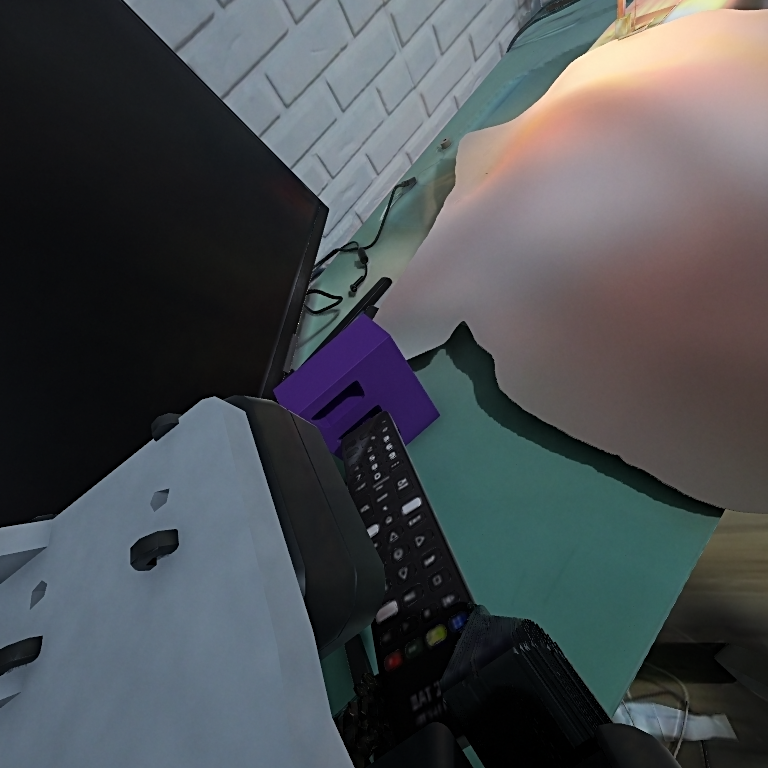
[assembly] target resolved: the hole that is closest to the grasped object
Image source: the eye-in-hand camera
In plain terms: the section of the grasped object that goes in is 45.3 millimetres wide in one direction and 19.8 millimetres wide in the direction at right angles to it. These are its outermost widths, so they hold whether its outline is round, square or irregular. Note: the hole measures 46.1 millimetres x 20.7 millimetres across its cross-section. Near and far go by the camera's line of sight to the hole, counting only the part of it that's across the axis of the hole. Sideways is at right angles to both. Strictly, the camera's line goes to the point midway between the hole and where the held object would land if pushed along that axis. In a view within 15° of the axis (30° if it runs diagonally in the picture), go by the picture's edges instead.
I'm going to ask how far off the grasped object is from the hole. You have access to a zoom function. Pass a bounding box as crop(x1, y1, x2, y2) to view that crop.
crop(220, 360, 510, 650)
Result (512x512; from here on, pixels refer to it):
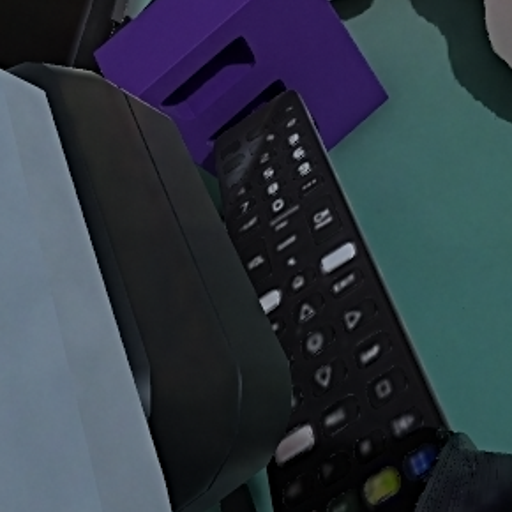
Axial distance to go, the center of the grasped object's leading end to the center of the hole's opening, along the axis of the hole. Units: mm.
15.2 mm
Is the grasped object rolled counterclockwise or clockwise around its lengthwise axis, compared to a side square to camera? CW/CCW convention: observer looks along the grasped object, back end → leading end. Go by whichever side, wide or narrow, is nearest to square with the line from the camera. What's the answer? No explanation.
Counterclockwise
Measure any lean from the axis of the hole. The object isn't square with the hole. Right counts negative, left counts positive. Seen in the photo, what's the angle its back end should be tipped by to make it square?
-11°
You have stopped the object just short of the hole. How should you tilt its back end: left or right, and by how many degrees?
Right, 11°
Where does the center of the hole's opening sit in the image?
[252, 119]
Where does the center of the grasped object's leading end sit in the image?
[262, 124]
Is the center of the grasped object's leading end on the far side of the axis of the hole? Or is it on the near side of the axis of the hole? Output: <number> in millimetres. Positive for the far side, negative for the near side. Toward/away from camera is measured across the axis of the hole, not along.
-10.5
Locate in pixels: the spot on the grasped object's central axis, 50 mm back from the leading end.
[286, 202]
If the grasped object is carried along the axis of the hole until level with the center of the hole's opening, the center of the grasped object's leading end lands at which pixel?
[247, 104]
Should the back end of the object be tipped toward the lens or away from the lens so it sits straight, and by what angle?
Away from the lens, 15°
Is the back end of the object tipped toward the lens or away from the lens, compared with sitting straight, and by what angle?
Toward the lens, 15°
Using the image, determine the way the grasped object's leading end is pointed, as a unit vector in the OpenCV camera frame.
[-0.22, -0.45, 0.86]
